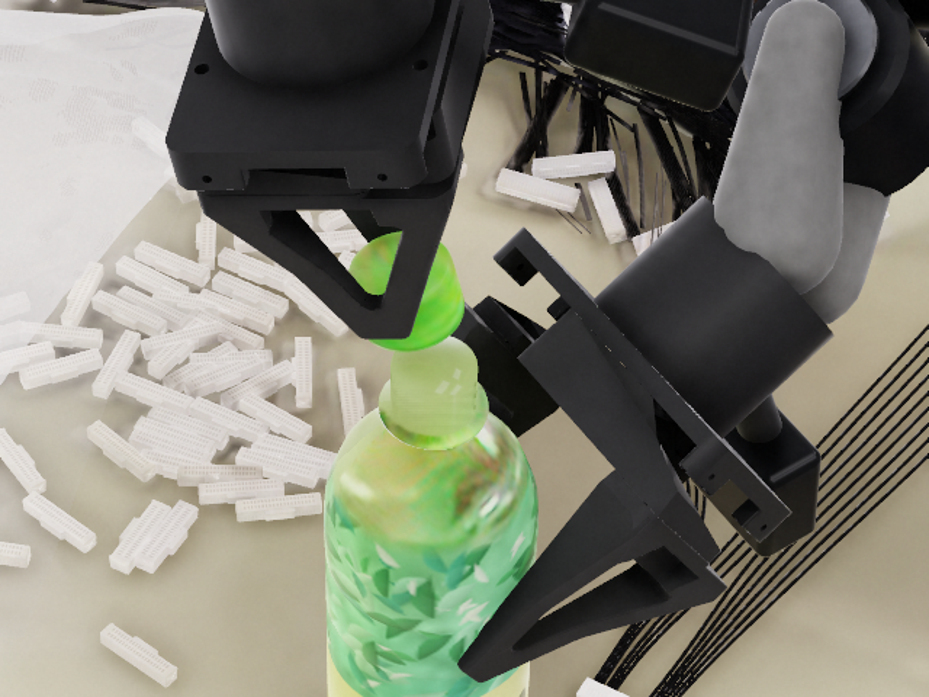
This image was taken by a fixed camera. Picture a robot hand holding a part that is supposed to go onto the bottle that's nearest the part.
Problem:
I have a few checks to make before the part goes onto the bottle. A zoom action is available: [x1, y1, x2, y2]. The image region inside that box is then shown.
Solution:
[300, 230, 540, 470]
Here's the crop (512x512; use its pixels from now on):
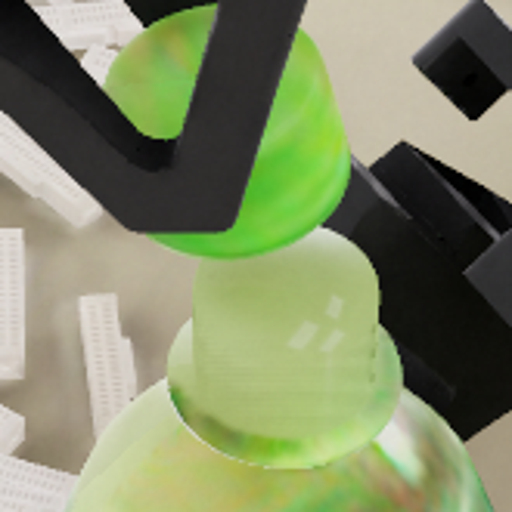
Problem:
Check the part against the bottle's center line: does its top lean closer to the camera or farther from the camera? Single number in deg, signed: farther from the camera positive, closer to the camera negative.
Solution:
1.7
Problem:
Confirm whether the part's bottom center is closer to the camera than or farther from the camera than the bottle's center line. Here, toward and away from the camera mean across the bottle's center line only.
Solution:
farther
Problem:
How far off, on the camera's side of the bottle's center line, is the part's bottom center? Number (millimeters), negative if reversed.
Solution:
-12.4
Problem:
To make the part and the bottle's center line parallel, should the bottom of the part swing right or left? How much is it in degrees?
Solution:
11.5° left
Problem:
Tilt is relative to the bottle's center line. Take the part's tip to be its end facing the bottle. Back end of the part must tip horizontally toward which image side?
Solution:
Right
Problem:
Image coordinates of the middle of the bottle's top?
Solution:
(286, 289)
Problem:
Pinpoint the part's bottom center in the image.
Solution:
(238, 180)
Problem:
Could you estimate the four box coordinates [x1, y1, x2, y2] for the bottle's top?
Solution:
[193, 220, 379, 358]
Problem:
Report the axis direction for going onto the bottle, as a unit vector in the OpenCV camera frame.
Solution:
[-0.04, 0.68, 0.74]
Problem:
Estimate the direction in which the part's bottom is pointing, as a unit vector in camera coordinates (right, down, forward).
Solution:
[0.16, 0.69, 0.70]
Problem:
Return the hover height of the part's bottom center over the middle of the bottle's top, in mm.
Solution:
7.2
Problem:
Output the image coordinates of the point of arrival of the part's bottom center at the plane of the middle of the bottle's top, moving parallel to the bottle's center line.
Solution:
(237, 217)
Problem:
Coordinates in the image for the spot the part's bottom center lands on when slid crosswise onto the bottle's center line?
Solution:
(287, 251)
